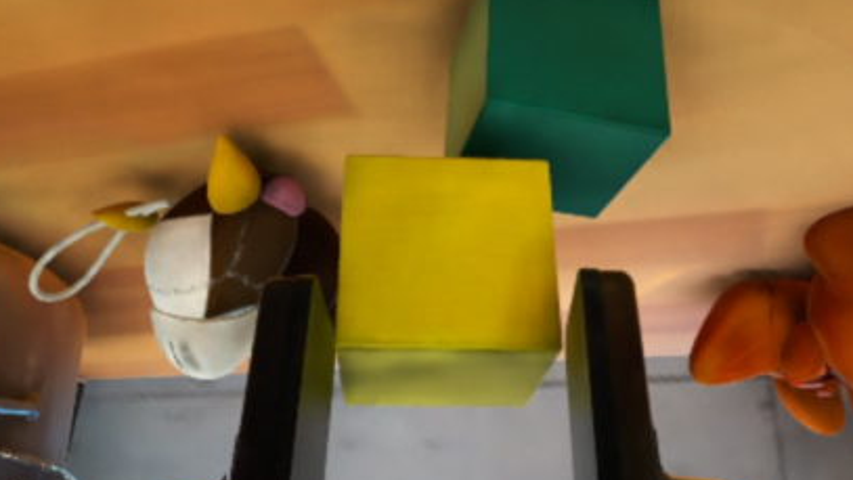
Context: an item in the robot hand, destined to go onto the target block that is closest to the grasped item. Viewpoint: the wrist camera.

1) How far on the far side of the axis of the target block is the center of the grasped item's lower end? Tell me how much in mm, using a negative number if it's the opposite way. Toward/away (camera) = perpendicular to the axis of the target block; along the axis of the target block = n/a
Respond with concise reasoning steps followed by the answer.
Leading end at (441, 203), target block at (548, 167)
Gap along the axis ≈ 7.8 mm
Pushed straight on, it lands at (443, 162)
Its miss has a component of 3.5 px nearer to the camera
Scale that way ≈ 3.2 px/mm
Offset = 3.5 / 3.2 = 1.1 mm
Answer: -1.1
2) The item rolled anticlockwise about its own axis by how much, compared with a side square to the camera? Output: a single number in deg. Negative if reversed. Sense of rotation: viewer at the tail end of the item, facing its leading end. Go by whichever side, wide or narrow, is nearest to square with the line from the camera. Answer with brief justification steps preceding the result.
Across its leading end, its midline runs from (348, 201) to (532, 206)
Square to the camera, that would run from (348, 204) to (533, 203)
So it's rolled about 4° clockwise
Answer: -4
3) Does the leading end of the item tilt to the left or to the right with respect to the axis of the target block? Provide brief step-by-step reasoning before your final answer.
Leading end at (441, 203)
20 mm back along its center line: (442, 322)
If it were straight, that would be at (434, 322)
The difference has a component of 8.0 px to the right
At about 6.75 px/mm, that's 8.0 / 6.75 = 1.2 mm
Its tail end leans asin(1.2 / 20) = 3° that way, so its leading end points to the left
Answer: left
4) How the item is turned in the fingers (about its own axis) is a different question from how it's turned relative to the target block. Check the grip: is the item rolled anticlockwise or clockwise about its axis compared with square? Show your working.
Across its leading end, its midline runs from (348, 201) to (532, 206)
Square in the fingers, that would run from (349, 206) to (533, 201)
So it's rolled about 6° clockwise
Answer: clockwise
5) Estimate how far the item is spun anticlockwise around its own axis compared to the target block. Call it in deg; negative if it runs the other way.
+9
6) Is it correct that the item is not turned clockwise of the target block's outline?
Yes
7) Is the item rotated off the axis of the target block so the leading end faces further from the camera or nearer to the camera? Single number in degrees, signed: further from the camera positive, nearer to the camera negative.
0
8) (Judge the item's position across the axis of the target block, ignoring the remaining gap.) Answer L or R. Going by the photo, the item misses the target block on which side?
L
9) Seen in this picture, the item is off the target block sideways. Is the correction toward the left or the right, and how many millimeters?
Toward the right, 17.0 mm
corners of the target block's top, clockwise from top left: (485, 100), (674, 134), (597, 220), (439, 195)
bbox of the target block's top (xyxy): [439, 100, 674, 220]
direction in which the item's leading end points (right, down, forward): [-0.01, -0.89, 0.45]
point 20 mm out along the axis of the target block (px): (549, 280)
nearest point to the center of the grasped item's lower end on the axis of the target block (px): (548, 209)
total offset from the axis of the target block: 17.1 mm
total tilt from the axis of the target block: 3°
